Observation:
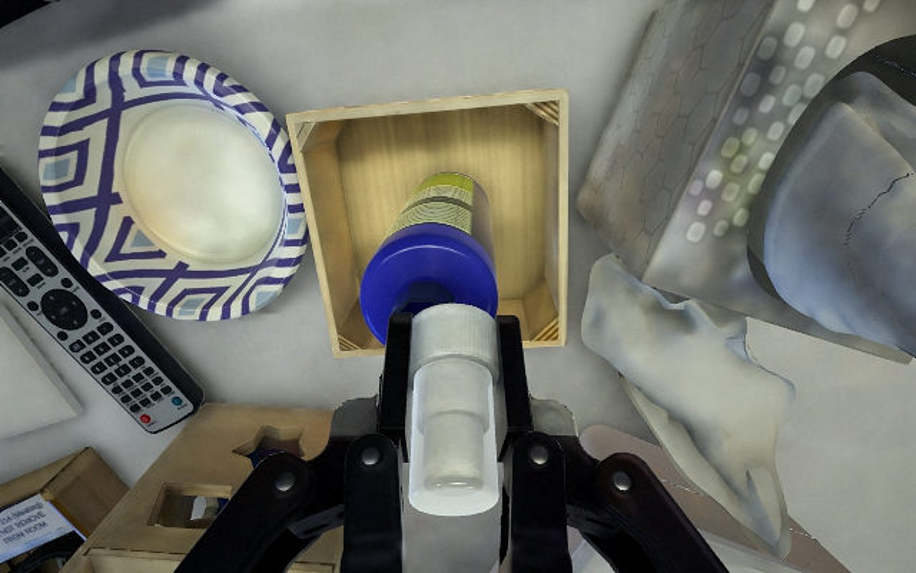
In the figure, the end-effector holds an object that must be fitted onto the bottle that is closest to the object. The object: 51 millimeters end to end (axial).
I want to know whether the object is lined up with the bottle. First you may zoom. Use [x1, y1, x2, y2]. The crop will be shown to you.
[240, 223, 590, 573]
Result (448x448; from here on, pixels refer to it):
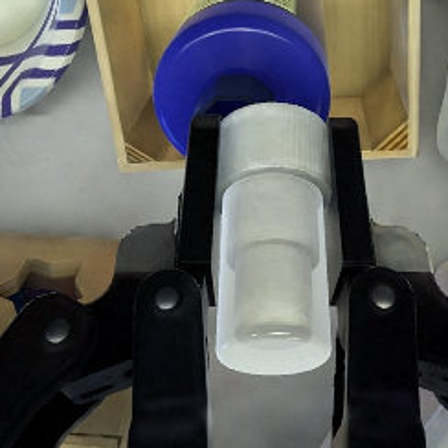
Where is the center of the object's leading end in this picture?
[272, 138]
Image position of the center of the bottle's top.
[233, 133]
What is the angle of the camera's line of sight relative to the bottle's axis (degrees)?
28 deg
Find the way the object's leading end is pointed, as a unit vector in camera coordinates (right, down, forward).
[-0.01, -0.74, 0.67]
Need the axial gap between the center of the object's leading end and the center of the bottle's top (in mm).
6.8 mm
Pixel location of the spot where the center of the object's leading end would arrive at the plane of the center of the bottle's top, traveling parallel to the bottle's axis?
[273, 126]
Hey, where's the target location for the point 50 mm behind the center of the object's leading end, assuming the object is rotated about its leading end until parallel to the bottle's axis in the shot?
[257, 276]
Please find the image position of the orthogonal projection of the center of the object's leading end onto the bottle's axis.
[230, 145]
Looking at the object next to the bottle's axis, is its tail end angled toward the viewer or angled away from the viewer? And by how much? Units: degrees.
away, 25 deg
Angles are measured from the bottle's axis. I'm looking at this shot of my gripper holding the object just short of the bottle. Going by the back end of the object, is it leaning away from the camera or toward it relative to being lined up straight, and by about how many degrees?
Away from the camera, 25°
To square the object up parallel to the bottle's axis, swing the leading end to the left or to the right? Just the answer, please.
right
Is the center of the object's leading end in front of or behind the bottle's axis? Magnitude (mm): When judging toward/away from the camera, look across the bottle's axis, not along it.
in front, 3.8 mm
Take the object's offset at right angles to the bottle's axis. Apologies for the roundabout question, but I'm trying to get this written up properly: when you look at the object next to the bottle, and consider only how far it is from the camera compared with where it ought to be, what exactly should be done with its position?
Move it farther from the camera
